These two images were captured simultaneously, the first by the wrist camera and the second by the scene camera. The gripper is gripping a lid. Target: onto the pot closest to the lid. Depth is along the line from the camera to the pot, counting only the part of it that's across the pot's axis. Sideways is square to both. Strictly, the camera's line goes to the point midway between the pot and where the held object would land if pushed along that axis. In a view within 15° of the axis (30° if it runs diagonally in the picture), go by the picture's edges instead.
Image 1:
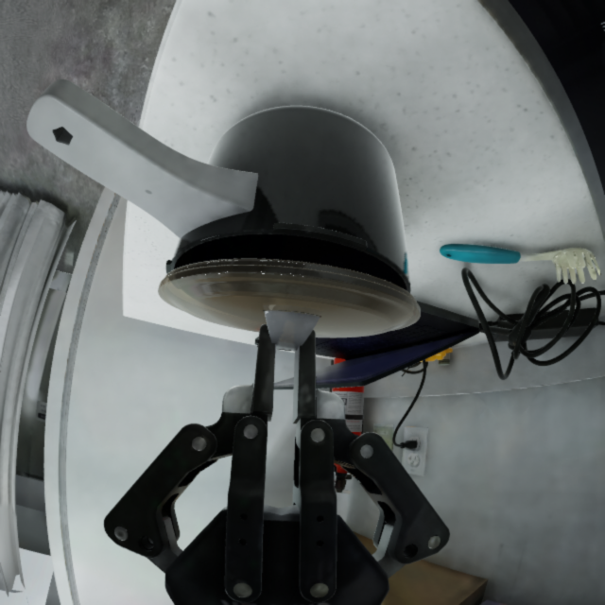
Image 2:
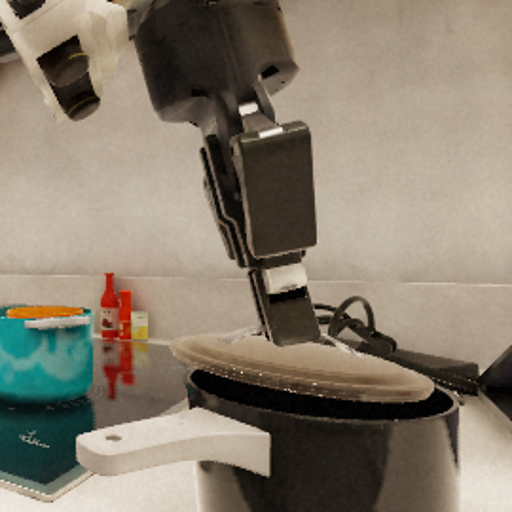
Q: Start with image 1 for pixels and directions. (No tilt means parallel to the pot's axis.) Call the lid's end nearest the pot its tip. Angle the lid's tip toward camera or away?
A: away
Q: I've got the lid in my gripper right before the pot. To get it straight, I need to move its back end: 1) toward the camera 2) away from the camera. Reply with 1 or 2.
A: 1
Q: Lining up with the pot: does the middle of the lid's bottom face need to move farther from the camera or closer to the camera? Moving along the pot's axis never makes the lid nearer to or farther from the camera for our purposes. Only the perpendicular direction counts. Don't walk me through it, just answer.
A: Farther
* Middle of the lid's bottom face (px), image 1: (289, 304)
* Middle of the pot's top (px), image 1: (289, 295)
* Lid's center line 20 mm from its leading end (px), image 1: (284, 349)
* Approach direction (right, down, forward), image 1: [0.08, -0.94, 0.33]
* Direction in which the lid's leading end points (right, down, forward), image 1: [0.08, -0.97, 0.23]
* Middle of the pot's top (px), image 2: (308, 383)
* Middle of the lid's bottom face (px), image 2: (288, 367)
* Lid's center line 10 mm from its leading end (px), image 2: (289, 347)
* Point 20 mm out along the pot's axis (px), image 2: (305, 341)
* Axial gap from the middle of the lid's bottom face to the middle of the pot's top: 7 mm
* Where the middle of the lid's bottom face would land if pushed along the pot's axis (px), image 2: (289, 382)
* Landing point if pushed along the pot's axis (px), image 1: (290, 289)
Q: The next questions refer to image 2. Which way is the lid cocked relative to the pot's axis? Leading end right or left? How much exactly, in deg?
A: Left, 5°
